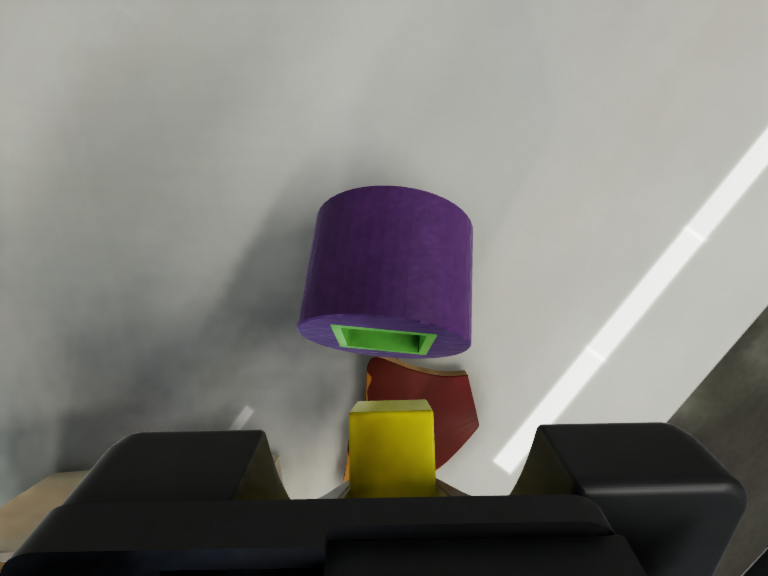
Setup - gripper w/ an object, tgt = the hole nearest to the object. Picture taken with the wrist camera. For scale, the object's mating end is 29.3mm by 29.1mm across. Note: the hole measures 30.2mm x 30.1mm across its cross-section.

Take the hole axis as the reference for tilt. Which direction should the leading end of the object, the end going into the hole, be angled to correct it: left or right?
right
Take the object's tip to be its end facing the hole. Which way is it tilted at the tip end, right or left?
left
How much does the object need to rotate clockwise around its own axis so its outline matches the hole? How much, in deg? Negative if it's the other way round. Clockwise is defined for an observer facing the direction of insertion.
2
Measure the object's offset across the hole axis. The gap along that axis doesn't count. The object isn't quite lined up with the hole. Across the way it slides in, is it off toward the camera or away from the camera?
away
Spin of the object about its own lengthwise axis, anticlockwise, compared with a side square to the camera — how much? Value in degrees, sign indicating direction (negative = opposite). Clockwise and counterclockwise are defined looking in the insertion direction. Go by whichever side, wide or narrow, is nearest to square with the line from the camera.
1
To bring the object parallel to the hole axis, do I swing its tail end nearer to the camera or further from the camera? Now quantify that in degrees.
Nearer, 12 deg
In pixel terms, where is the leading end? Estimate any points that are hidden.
(391, 405)
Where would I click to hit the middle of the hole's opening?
(383, 341)
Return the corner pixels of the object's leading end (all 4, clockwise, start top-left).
(357, 400), (426, 399), (433, 410), (348, 412)
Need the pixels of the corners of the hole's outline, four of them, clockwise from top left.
(340, 327), (426, 335), (418, 352), (347, 345)
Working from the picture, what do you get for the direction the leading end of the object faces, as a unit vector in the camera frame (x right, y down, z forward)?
[-0.03, -0.99, 0.16]
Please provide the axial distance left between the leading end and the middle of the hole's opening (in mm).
23 mm
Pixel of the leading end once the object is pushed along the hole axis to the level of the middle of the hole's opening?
(396, 345)
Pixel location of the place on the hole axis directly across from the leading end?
(377, 402)
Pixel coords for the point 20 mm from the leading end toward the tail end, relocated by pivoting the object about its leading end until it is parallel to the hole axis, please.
(386, 463)
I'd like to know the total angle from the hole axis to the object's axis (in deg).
14 deg
